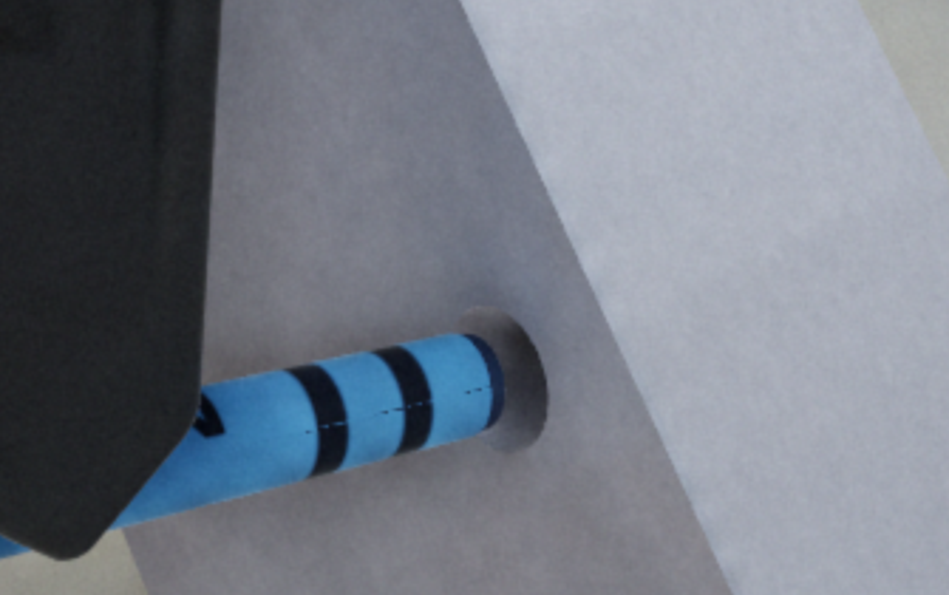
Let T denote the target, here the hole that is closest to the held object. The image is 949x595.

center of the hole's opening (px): [496, 379]
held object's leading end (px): [479, 380]
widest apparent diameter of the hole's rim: 153 px
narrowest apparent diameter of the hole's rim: 94 px
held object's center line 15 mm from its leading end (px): [304, 421]
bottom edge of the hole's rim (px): [520, 452]
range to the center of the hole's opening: 15.5 cm
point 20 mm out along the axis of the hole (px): [274, 455]
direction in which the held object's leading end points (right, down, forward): [0.70, -0.11, 0.70]
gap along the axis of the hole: 1.9 mm
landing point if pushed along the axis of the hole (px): [498, 374]
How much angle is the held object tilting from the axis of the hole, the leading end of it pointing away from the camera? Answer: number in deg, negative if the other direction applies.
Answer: -2
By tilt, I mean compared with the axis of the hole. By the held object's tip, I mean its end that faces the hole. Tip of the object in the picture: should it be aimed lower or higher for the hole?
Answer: higher
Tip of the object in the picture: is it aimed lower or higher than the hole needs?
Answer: lower
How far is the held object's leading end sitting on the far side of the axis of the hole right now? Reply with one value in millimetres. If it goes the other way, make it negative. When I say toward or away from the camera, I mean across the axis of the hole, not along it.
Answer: -0.4
